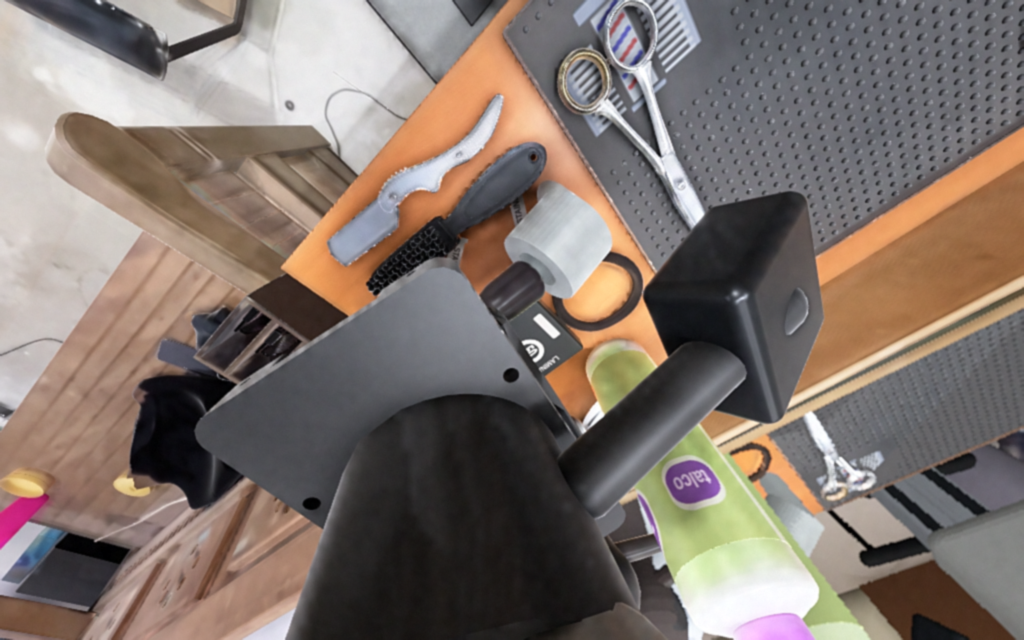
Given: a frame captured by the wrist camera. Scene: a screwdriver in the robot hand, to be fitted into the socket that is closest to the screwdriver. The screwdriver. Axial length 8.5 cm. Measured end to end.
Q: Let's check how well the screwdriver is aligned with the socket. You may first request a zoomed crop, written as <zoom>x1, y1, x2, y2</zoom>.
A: <zoom>460, 220, 570, 330</zoom>
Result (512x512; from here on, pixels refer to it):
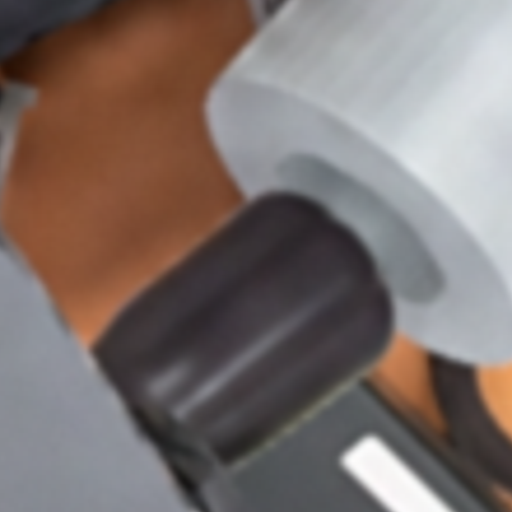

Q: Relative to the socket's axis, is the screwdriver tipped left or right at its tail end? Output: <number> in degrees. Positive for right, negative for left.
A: -11

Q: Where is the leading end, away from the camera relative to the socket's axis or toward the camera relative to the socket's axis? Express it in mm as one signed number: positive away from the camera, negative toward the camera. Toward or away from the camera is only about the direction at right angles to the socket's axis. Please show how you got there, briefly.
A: Leading end at (349, 254), socket at (360, 230)
Gap along the axis ≈ 3.3 mm
Pushed straight in, it lands at (366, 234)
Its miss has a component of 1.1 px toward the camera
Scale that way ≈ 2.79 px/mm
Offset = 1.1 / 2.79 = 0.4 mm
So: -0.4

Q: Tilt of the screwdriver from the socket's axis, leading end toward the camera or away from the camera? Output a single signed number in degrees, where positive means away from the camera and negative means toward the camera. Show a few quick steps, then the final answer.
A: If it were straight, the screwdriver would be seen about 71° from end-on
It's seen about 70° from end-on
Its tail end leans 71 - 70 = 1° toward the camera, so its leading end points away from the camera
So: 1

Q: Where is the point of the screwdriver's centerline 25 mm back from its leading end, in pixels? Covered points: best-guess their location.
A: (190, 378)

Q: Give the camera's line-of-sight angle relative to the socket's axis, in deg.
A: 71°
